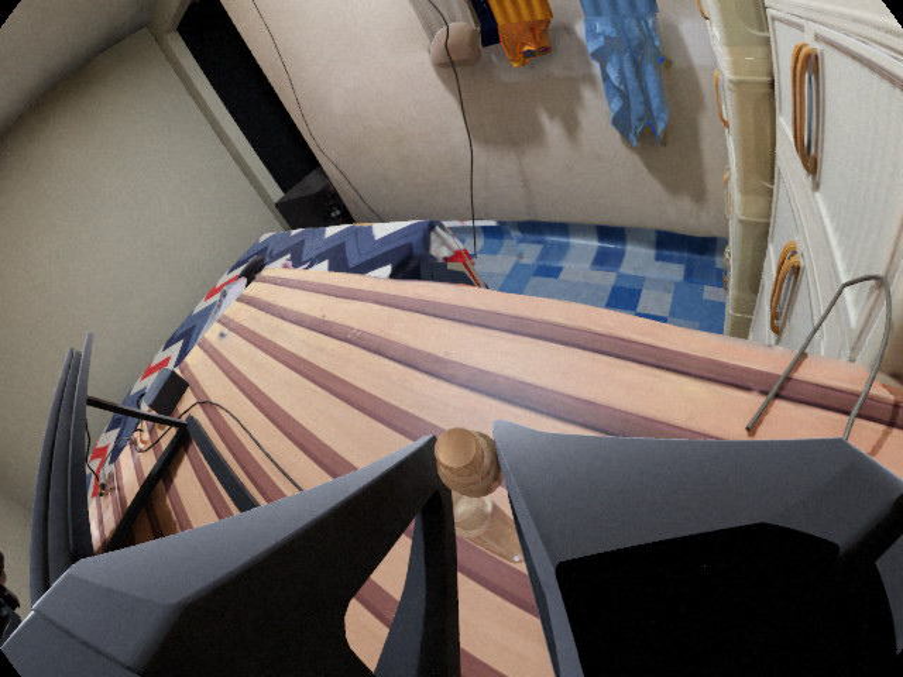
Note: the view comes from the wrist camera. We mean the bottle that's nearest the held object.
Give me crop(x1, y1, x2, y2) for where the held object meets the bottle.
crop(360, 330, 580, 550)
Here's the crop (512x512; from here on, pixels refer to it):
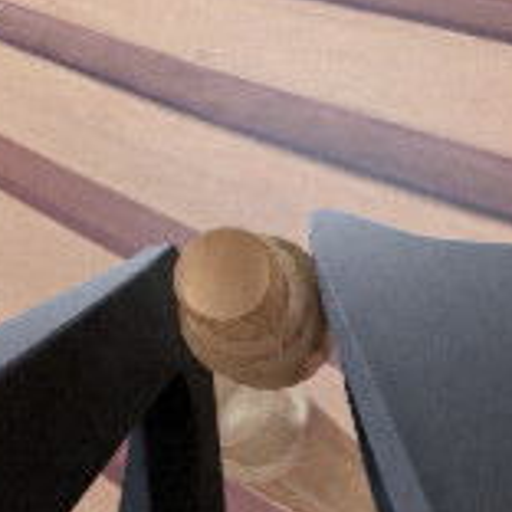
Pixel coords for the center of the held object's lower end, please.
[271, 325]
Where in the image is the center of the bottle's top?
[226, 401]
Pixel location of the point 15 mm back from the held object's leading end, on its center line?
[250, 304]
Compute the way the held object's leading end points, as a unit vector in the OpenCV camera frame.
[0.18, 0.45, 0.87]
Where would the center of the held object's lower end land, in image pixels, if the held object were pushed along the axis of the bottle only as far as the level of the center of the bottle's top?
[286, 341]
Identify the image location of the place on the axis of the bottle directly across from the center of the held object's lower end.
[207, 387]
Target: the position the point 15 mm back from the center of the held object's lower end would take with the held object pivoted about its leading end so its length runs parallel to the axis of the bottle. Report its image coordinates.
[216, 266]
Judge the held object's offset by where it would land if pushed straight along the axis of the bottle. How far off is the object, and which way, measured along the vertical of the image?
6.0 mm toward the top
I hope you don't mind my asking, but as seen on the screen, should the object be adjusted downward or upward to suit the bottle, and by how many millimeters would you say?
Downward, 6.0 mm
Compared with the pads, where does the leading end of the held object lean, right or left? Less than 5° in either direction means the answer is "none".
none
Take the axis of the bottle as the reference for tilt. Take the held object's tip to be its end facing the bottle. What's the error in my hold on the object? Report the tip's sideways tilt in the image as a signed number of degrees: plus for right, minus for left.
-11°
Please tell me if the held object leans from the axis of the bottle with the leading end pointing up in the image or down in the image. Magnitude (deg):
15° up
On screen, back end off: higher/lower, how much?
Lower, 15°
